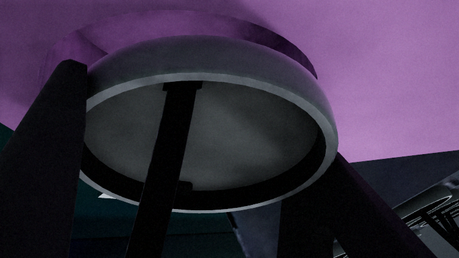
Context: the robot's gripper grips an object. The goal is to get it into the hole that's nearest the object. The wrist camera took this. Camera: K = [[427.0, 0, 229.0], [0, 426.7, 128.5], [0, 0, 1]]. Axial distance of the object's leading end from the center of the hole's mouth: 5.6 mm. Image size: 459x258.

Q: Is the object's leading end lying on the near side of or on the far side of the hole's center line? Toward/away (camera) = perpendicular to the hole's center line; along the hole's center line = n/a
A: Near side
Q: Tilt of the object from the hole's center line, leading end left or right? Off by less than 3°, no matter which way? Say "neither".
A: neither
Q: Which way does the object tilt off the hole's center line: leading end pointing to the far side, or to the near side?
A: Far side
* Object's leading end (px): [201, 119]
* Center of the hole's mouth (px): [182, 102]
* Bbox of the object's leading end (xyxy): [74, 28, 323, 175]
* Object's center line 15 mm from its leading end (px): [199, 192]
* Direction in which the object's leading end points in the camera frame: [-0.02, -0.83, 0.56]
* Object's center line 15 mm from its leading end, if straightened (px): [201, 196]
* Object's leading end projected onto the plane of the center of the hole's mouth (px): [201, 94]
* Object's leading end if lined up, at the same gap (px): [182, 127]
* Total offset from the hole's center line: 4.9 mm
